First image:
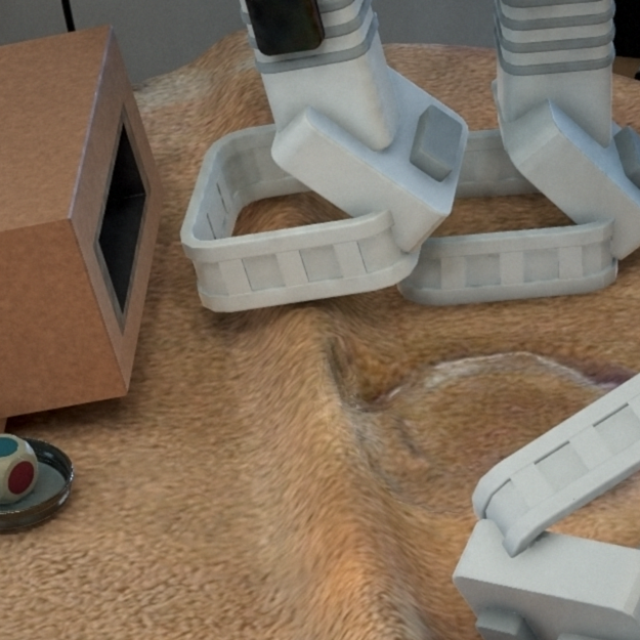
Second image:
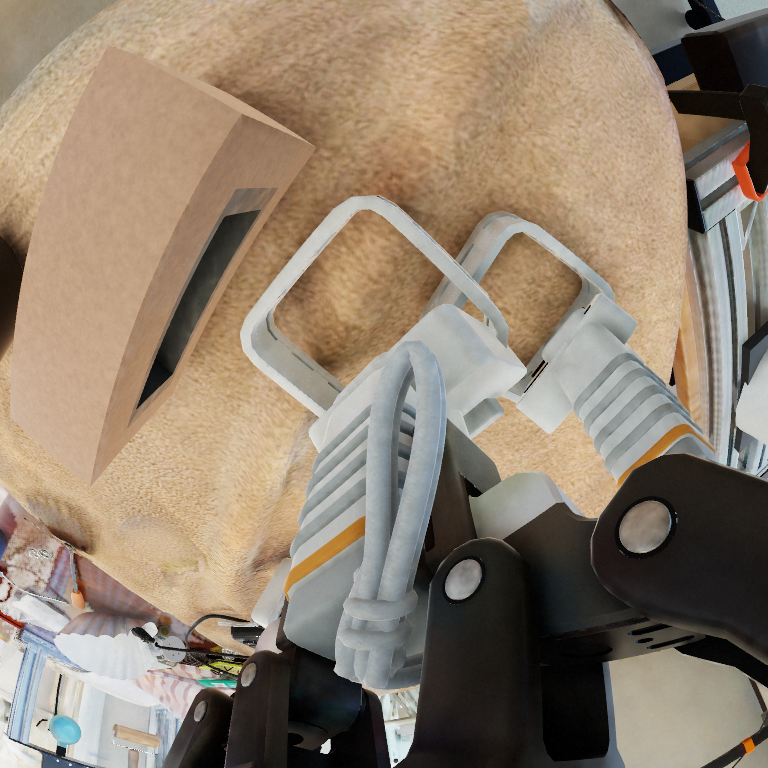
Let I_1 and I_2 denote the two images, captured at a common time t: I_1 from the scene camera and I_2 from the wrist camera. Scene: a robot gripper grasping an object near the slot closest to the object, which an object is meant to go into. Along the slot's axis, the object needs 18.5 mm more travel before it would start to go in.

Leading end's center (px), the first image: [203, 224]
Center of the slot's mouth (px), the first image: [123, 216]
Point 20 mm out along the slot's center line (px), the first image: [180, 205]
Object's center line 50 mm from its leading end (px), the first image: [343, 202]
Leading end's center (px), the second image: [296, 258]
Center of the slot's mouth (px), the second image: [190, 312]
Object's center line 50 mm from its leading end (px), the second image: [396, 346]
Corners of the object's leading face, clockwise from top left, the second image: [345, 195], [356, 194], [261, 307], [236, 329]
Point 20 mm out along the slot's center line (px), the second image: [236, 345]
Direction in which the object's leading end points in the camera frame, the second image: [-0.73, -0.62, -0.27]
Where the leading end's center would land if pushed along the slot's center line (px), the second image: [256, 231]
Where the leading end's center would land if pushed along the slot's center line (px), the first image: [151, 234]

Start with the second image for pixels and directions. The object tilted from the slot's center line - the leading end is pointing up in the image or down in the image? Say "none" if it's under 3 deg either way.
Up

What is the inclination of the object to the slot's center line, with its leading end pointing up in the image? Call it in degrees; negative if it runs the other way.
5

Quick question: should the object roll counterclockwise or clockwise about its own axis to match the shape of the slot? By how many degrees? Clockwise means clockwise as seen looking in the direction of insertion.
Clockwise, 1 deg

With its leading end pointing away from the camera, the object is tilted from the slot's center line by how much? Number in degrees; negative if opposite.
-1

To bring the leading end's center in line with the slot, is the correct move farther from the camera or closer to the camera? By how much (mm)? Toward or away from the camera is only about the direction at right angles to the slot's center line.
Closer, 10.8 mm

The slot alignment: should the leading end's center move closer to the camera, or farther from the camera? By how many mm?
Closer, 10.8 mm

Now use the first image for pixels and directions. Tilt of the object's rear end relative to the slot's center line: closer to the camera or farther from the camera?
Closer

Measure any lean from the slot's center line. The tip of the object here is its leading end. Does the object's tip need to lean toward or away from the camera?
It needs to lean toward the camera.
